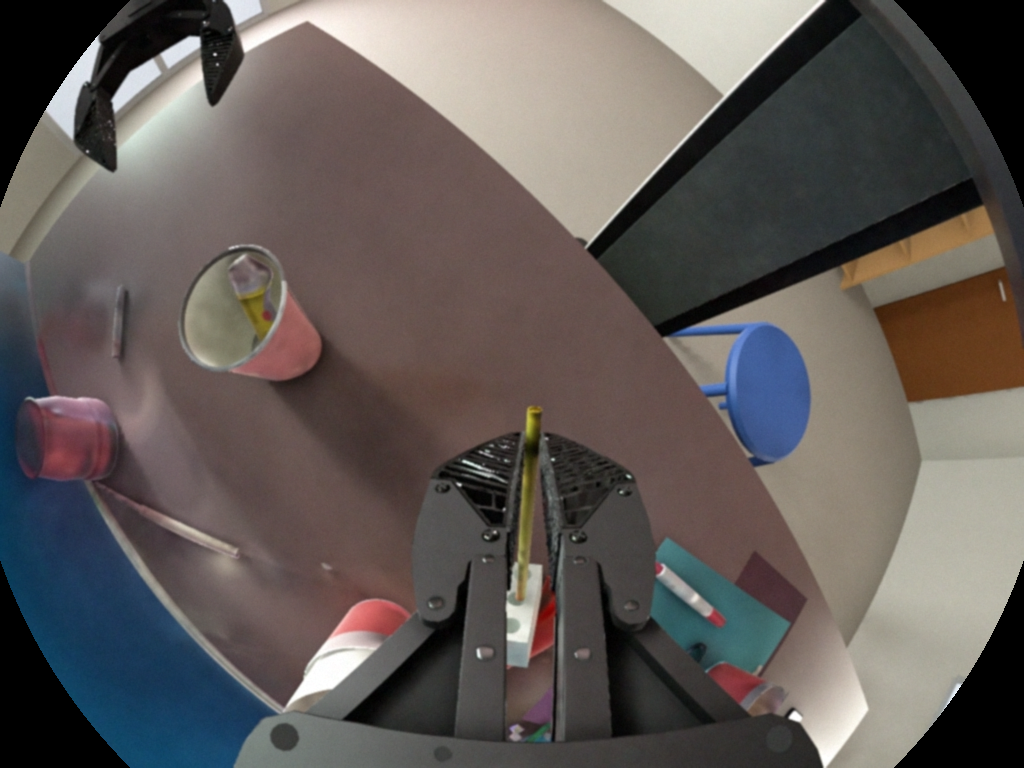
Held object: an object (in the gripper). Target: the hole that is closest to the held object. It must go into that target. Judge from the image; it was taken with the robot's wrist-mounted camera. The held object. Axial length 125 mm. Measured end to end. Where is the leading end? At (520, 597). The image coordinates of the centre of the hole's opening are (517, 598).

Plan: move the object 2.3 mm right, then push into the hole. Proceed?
No. That move goes the wrong way. Swing the object's back end 3.1 degrees left and 2.1 degrees to the far side, pivoting on its leading end. Move the object 2.3 mm left. Then slide it straight in.

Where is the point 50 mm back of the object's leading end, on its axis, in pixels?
(525, 541)

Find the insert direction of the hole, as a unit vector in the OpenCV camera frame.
[0.02, 0.94, 0.34]

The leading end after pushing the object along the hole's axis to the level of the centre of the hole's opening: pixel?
(520, 599)
